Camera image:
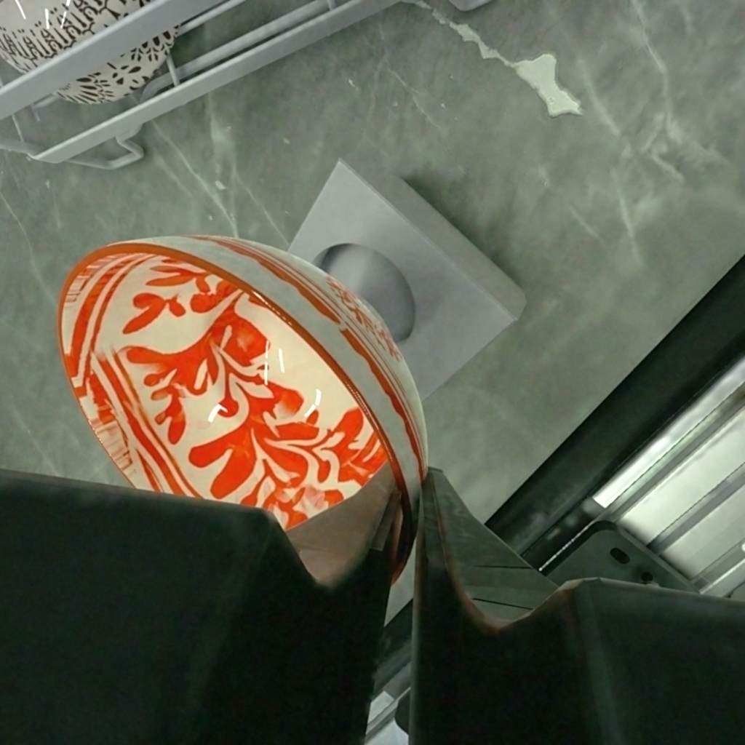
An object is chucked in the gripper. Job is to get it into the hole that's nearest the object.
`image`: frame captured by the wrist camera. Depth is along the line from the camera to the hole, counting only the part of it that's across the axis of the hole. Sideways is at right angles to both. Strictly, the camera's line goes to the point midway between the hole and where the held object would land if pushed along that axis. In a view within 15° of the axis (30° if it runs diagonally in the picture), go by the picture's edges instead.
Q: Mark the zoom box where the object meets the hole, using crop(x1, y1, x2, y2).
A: crop(60, 170, 490, 600)
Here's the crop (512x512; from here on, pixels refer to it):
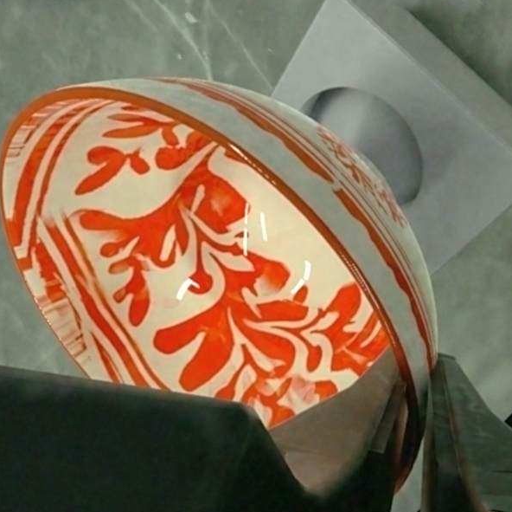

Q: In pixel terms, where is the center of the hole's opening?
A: [354, 158]

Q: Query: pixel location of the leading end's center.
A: [330, 206]

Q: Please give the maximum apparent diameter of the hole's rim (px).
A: 148

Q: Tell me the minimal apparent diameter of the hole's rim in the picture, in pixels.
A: 118

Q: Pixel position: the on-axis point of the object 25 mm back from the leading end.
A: [283, 249]

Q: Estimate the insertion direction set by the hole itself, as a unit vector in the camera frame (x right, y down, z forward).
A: [0.43, -0.50, 0.76]

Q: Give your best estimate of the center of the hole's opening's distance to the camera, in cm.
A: 22.2 cm

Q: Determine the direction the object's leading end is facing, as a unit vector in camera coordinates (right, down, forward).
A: [0.47, -0.51, 0.73]

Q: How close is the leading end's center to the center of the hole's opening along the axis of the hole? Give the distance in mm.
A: 41.8 mm

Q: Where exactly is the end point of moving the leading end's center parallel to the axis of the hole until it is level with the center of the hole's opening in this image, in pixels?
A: [386, 152]

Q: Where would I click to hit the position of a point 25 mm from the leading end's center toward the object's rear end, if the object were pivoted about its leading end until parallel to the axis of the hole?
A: [286, 248]

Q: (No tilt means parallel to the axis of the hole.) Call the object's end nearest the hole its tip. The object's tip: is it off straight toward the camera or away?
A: Toward, by 2.6°.

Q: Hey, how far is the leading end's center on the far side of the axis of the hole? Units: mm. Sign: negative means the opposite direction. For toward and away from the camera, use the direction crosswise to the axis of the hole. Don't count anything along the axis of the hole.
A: -12.5

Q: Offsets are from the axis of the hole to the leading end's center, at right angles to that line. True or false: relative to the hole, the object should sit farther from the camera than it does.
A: True

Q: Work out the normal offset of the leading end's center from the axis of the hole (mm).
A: 14.0
